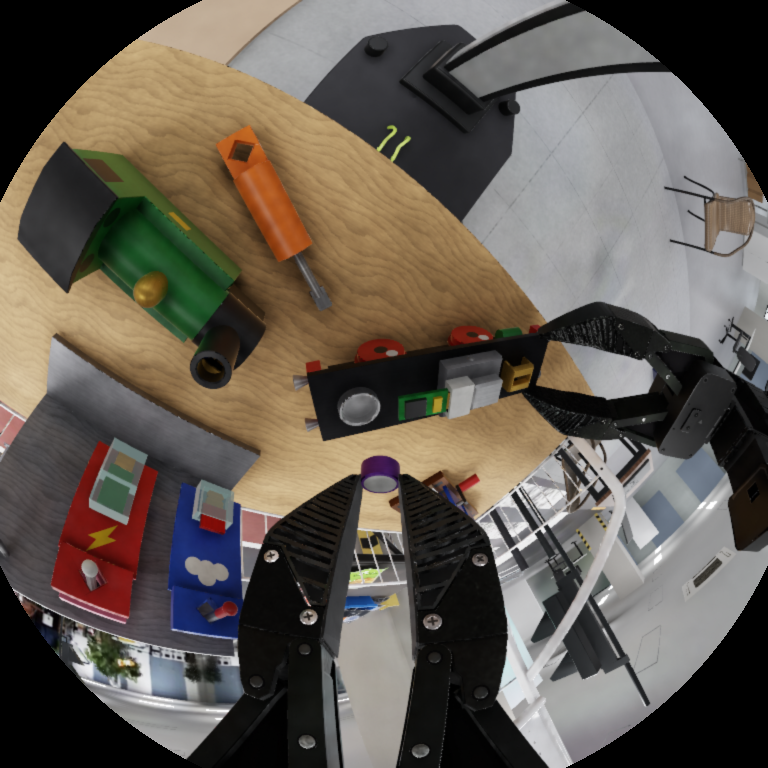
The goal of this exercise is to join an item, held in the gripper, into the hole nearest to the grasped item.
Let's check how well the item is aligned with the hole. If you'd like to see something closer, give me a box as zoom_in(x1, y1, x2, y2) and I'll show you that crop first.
zoom_in(300, 340, 460, 500)
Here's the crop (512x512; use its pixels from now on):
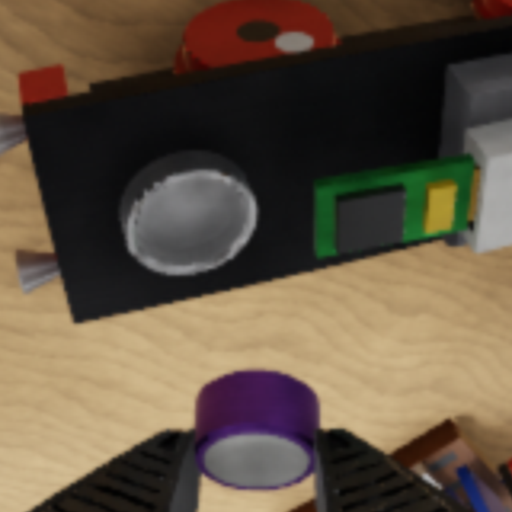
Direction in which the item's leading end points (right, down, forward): [0.01, -0.63, 0.77]
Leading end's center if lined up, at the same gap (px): (247, 387)
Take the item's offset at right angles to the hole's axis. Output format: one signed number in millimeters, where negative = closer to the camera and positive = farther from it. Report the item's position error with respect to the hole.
4.5
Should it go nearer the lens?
Yes
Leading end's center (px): (257, 403)
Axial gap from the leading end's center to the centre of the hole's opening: 36.2 mm
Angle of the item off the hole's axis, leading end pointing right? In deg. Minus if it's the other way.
17
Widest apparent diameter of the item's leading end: 124 px
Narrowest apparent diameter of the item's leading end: 70 px
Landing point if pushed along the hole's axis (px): (202, 242)
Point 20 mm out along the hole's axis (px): (219, 308)
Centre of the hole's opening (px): (192, 225)
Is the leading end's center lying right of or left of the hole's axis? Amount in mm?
Right, 0.7 mm
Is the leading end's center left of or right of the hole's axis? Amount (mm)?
Right, 0.7 mm
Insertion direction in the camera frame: [-0.27, -0.57, 0.78]
